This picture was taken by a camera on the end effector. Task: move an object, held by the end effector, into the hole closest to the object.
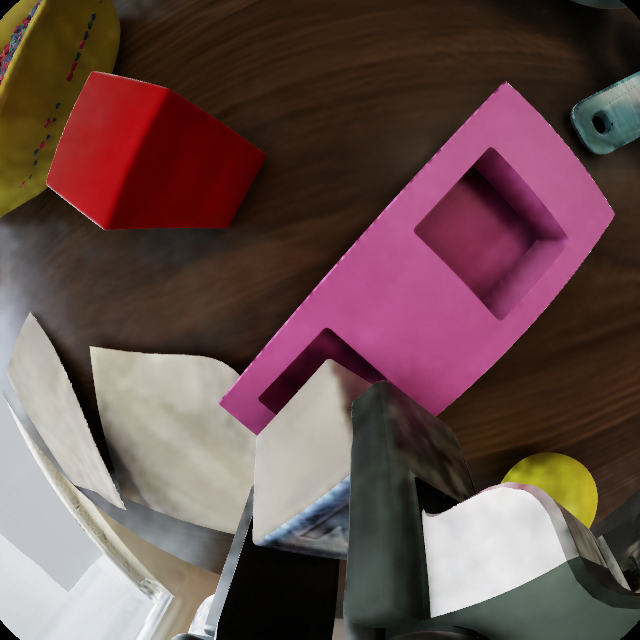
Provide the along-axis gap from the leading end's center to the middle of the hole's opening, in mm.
7 mm

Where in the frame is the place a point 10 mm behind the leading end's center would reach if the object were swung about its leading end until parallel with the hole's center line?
(332, 451)

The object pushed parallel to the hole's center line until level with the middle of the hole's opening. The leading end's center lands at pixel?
(340, 409)

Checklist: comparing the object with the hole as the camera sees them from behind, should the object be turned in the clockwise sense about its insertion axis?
Yes

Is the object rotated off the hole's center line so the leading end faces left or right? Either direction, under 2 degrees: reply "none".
Left

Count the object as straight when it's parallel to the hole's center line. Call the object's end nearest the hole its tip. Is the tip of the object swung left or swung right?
It's swung left.

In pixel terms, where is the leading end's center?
(337, 424)

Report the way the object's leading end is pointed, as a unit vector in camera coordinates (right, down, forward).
[-0.14, -0.39, 0.91]

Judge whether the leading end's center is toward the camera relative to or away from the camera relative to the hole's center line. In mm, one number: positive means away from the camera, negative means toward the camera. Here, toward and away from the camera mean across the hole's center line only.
1

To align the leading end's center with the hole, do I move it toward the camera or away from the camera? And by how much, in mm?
Toward, 1 mm

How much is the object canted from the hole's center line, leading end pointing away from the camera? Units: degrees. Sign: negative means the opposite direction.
-6

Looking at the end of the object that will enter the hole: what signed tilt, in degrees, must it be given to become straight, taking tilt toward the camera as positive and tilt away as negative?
-6°

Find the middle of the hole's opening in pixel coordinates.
(334, 403)

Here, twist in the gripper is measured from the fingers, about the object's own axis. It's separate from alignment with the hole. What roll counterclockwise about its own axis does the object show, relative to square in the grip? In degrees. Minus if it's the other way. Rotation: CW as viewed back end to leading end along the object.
1

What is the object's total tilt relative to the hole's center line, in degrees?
19 degrees
